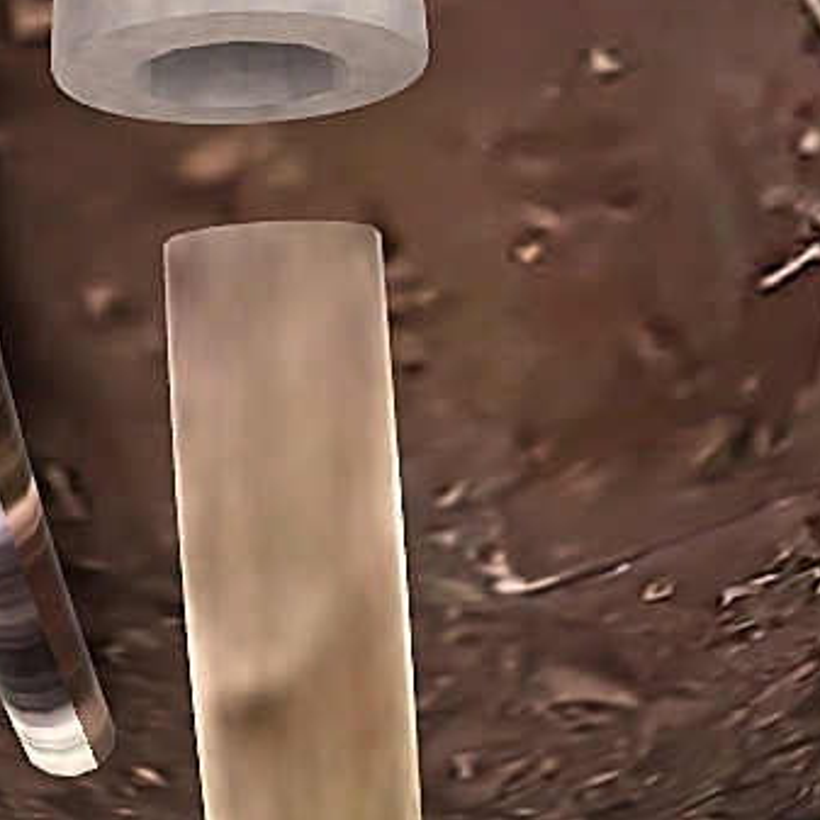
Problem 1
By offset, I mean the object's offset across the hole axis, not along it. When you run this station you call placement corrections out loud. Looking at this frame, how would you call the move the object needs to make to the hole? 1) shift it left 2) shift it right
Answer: 1
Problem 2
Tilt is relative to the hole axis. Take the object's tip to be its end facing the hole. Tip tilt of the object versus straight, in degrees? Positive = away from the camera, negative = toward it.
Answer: +2°
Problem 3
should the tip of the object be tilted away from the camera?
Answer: no
